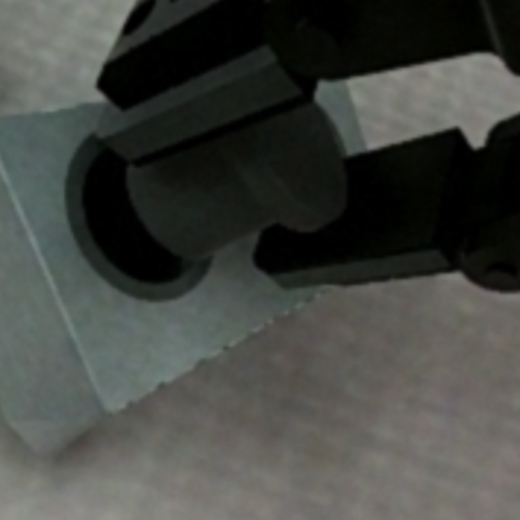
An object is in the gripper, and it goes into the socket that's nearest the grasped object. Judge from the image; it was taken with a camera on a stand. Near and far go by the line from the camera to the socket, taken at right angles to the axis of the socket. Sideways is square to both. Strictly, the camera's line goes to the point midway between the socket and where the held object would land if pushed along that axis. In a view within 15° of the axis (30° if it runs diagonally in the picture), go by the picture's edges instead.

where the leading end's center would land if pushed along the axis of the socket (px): (149, 214)
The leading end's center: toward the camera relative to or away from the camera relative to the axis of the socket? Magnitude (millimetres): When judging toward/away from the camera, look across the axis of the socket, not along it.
0.0 mm
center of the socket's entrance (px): (148, 212)
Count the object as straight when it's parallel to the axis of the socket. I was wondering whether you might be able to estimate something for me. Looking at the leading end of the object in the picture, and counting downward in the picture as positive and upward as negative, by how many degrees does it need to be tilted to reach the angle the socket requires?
-9°
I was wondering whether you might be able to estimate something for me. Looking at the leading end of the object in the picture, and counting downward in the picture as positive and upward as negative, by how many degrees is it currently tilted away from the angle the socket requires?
+9°
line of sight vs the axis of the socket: 39 deg
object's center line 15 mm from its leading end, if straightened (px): (227, 185)
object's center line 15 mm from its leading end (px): (235, 166)
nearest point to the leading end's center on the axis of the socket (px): (169, 204)
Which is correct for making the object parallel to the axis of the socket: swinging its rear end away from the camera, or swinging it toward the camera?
toward
